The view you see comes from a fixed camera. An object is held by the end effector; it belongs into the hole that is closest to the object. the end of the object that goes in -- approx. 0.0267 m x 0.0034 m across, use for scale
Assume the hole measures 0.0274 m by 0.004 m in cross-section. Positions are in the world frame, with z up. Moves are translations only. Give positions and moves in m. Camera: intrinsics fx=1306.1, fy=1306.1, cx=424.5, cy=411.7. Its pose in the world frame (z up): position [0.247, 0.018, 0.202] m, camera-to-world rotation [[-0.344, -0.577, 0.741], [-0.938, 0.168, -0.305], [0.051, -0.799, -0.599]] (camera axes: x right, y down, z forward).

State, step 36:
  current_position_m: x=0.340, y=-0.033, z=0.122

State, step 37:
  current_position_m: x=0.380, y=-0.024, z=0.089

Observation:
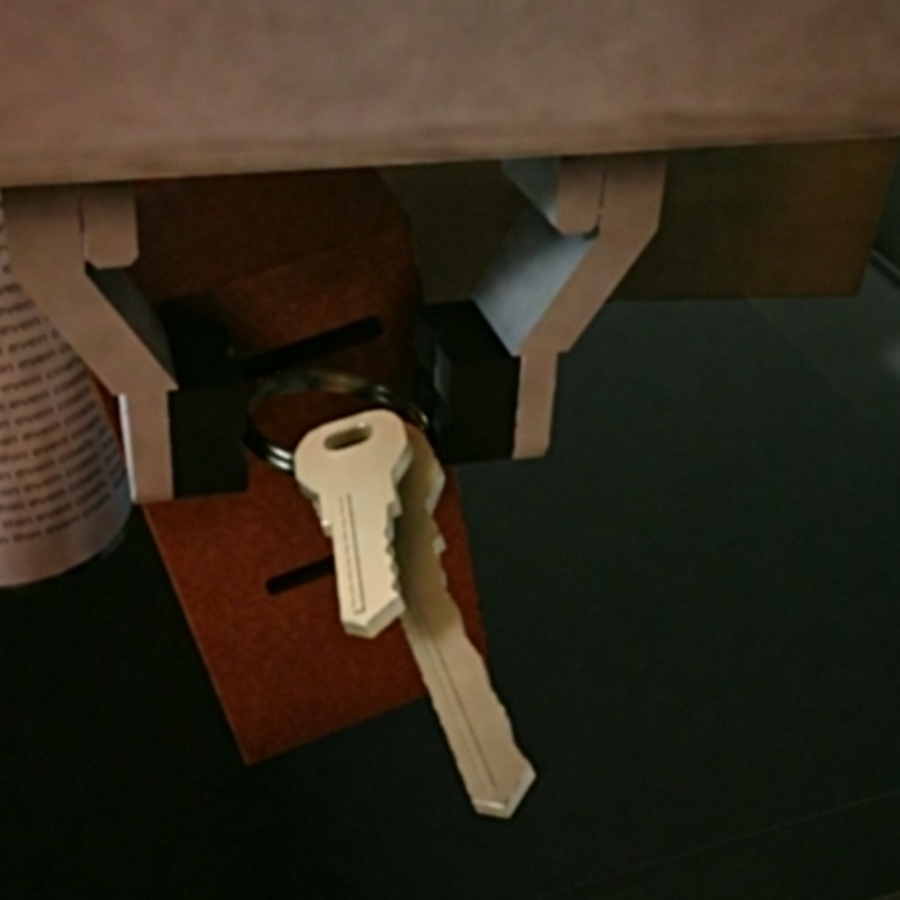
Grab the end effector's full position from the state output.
x=0.380, y=-0.024, z=0.089

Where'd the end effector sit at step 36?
x=0.340, y=-0.033, z=0.122

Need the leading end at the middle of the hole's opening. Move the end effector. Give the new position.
x=0.382, y=-0.020, z=0.092

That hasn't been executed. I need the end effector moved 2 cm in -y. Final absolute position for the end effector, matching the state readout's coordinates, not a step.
x=0.380, y=-0.044, z=0.089
